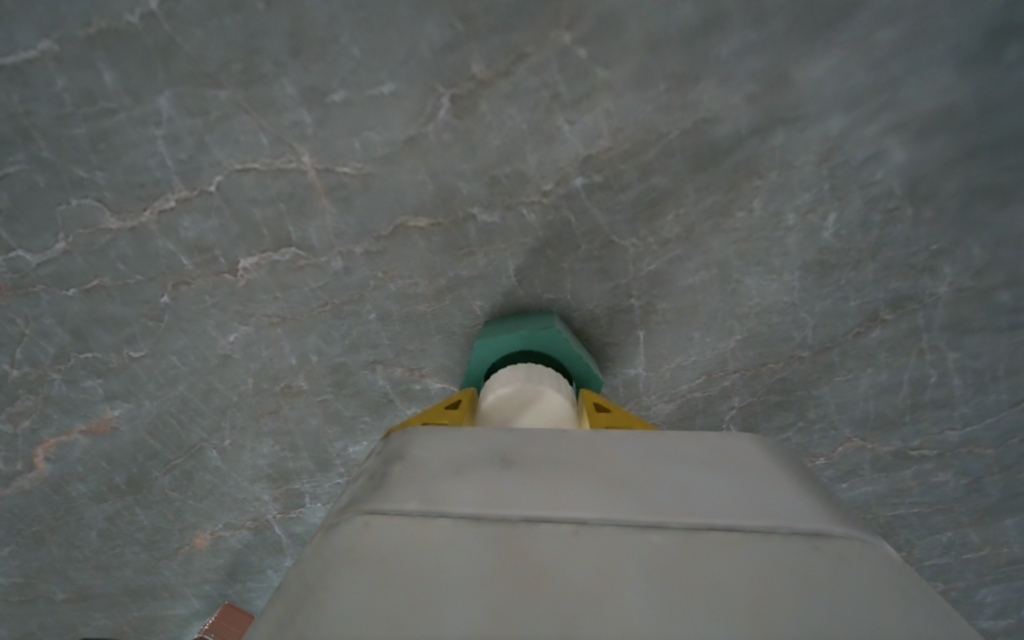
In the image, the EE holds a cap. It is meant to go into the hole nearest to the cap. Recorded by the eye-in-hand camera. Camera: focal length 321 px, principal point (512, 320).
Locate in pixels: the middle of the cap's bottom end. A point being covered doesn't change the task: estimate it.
(527, 406)

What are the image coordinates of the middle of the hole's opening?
(527, 393)

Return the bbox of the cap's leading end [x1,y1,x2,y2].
[479, 363, 576, 444]

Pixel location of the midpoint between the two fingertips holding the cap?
(527, 395)

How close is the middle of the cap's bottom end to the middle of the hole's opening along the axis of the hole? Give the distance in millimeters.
7 mm

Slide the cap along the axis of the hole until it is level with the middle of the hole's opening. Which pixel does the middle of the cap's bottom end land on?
(527, 397)

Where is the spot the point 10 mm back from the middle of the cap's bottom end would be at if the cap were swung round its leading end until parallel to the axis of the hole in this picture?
(526, 419)

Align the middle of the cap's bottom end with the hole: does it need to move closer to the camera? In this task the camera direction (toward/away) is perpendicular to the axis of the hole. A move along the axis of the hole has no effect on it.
Yes

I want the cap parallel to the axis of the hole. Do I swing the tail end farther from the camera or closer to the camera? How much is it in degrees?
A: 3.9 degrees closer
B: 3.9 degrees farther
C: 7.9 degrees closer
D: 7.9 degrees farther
A

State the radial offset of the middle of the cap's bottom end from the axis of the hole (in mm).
2
